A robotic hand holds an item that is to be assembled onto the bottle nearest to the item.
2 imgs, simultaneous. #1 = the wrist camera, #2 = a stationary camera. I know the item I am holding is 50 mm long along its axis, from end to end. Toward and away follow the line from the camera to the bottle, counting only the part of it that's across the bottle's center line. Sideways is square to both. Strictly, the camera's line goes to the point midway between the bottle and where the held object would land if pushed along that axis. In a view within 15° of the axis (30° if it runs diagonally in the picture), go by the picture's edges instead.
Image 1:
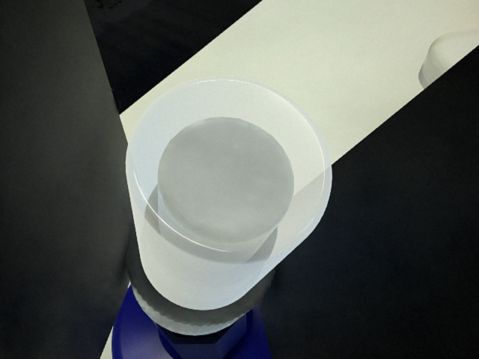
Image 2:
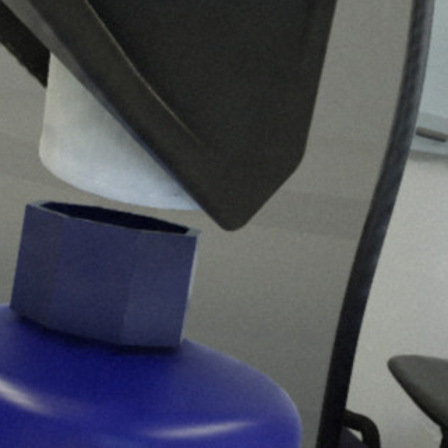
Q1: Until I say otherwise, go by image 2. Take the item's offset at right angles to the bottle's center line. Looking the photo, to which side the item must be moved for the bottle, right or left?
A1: Left
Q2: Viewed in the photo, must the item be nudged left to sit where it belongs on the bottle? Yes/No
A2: Yes
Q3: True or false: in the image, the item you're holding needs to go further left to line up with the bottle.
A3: True
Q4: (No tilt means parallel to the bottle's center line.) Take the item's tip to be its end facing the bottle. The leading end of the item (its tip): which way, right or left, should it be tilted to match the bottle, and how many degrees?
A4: Left, 2°
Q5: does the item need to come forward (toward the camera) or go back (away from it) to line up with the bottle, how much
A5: forward, 1.8 mm
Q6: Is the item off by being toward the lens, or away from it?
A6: Away from the lens, 1.8 mm.
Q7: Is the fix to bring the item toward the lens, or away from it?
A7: Toward the lens, 1.8 mm.
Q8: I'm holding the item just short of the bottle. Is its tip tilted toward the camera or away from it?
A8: Away from the camera.
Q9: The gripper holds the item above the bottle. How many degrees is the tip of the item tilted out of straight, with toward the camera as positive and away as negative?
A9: -18°
